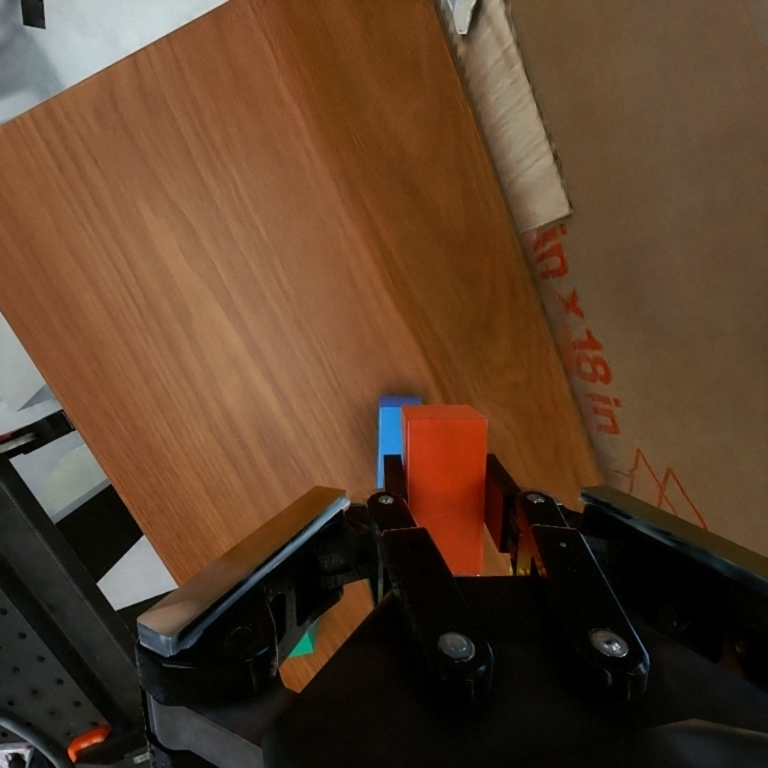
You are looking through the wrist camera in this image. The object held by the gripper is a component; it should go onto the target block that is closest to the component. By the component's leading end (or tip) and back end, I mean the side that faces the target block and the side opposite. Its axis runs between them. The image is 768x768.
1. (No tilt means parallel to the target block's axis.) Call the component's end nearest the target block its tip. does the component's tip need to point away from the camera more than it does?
no
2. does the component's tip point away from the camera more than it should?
yes
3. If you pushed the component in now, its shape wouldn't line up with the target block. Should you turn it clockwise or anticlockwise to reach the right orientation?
Turn it clockwise.
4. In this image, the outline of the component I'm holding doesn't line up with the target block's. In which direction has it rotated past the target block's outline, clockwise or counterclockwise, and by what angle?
Counterclockwise, 2°.
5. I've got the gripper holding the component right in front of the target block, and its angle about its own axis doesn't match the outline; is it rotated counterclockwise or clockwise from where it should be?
It's rotated 2° counterclockwise from where it should be.
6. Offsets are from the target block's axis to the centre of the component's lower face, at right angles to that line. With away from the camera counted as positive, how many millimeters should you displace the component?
22.6 mm
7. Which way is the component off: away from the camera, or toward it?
toward
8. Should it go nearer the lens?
No
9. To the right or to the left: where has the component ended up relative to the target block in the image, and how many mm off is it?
To the right, 15.5 mm
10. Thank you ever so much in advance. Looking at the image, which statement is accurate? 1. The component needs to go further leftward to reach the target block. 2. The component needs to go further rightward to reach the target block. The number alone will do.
1
